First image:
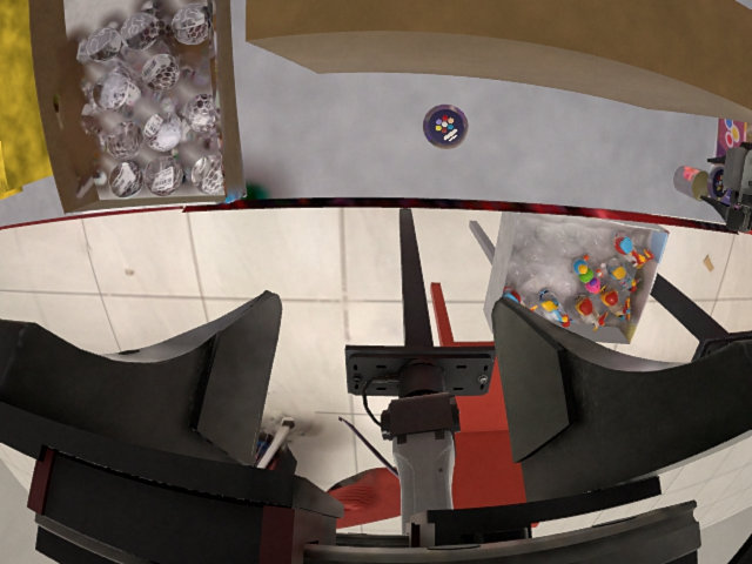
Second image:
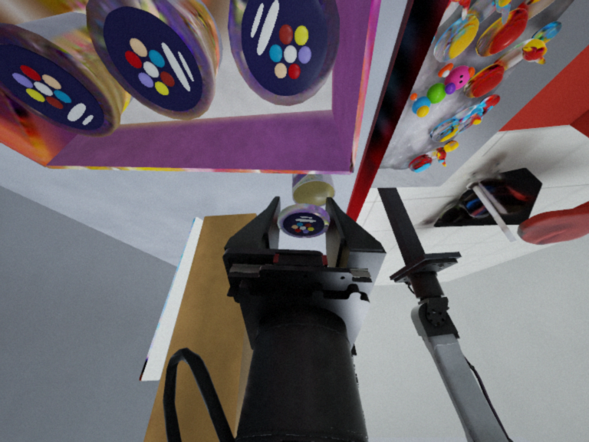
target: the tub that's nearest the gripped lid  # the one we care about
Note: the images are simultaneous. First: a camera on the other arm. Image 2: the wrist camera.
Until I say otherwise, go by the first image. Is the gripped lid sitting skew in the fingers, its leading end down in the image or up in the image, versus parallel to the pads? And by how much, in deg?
Hard to tell from this view: somewhere between 7° up and 46° down. A closer look or another angle would help.
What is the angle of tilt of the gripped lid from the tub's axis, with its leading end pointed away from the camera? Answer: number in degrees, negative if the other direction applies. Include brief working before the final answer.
If it were straight, the gripped lid would be seen about 48° from end-on
It's seen about 53° from end-on
Its back end leans 53 - 48 = 5° farther from the camera, so its leading end points closer to the camera
So: -5
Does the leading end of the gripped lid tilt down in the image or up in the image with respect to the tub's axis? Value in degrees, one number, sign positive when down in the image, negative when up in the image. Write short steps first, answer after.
Leading end at [717, 182]
10 mm back along its center line: [723, 184]
If it were straight, that would be at [722, 184]
The difference has a component of 0.6 px up in the image
At about 0.76 px/mm, that's 0.6 / 0.76 = 0.8 mm
Its back end leans asin(0.8 / 10) = 5° that way, so its leading end points down in the image
So: +5
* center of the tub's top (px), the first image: [702, 186]
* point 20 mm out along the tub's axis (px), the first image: [711, 189]
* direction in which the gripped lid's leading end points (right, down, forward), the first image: [-0.03, -0.36, 0.93]
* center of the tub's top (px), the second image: [313, 195]
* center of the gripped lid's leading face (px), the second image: [303, 220]
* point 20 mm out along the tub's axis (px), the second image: [315, 212]
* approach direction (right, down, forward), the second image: [-0.03, -0.85, 0.52]
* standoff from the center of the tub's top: 28.8 mm
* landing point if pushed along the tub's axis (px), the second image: [301, 196]
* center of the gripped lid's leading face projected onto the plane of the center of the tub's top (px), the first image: [703, 177]
